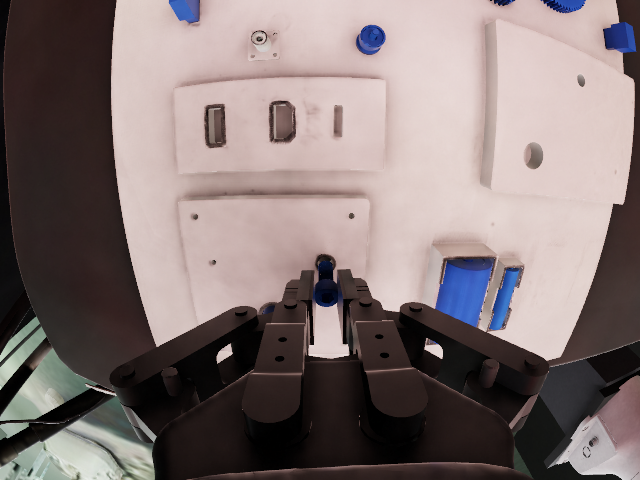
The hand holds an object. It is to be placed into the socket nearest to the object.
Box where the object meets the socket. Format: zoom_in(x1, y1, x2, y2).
zoom_in(280, 230, 380, 330)
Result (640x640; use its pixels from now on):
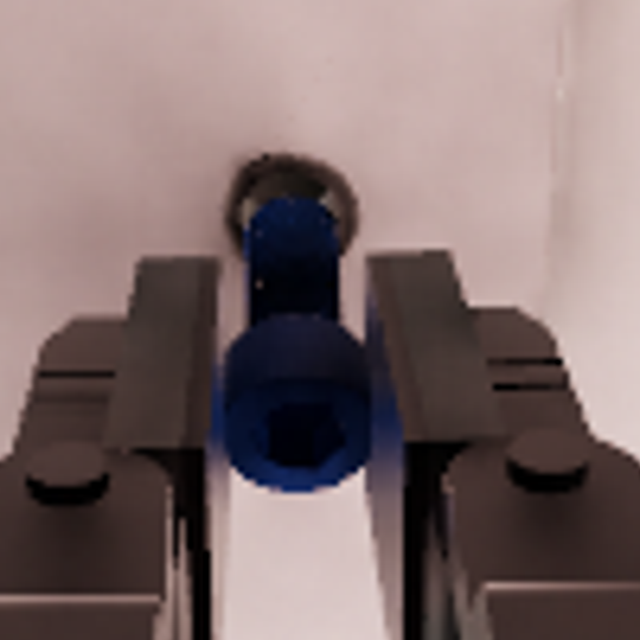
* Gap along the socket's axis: 3 mm
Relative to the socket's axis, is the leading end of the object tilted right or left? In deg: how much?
Right, 1.2°
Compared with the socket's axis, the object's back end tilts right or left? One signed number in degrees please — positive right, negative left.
-1.2
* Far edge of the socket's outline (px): [292, 259]
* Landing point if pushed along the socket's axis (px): [289, 212]
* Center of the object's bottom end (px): [291, 229]
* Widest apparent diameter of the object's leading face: 91 px
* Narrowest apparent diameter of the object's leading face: 73 px
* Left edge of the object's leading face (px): [245, 231]
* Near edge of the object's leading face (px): [288, 191]
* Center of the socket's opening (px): [289, 216]
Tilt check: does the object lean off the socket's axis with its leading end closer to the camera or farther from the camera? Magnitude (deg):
Closer, 10.2°
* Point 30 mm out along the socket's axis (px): [300, 379]
